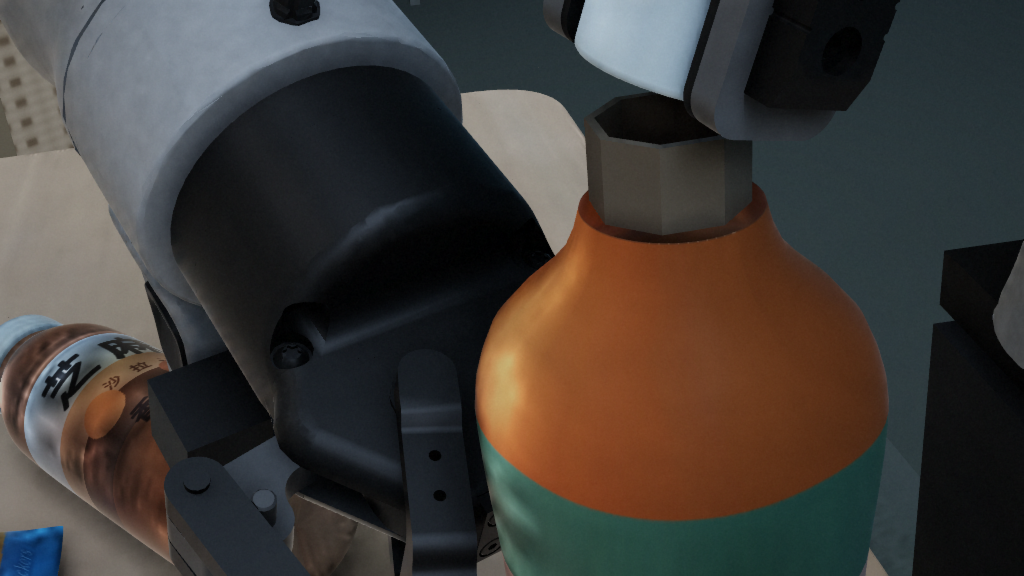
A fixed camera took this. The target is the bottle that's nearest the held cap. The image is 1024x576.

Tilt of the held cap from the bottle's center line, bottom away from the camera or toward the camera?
toward
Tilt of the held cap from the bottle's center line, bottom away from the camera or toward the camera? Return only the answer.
toward
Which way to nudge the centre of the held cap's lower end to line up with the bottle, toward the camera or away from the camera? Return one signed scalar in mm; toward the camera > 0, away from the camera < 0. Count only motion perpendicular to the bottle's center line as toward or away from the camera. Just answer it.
-0.4
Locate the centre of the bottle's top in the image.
(667, 116)
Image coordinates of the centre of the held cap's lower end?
(672, 73)
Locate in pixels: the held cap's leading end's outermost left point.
(572, 45)
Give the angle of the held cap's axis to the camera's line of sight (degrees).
77 degrees
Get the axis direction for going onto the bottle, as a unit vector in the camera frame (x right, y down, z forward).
[0.08, 0.88, 0.47]
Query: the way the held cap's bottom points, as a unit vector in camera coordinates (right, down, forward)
[-0.25, 0.88, 0.41]
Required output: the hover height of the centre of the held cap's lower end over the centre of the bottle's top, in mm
6.7 mm
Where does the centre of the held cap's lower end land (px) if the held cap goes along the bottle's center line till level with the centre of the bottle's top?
(673, 117)
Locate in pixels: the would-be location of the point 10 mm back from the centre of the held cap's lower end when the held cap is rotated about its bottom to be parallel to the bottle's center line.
(670, 4)
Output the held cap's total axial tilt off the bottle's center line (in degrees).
19 degrees
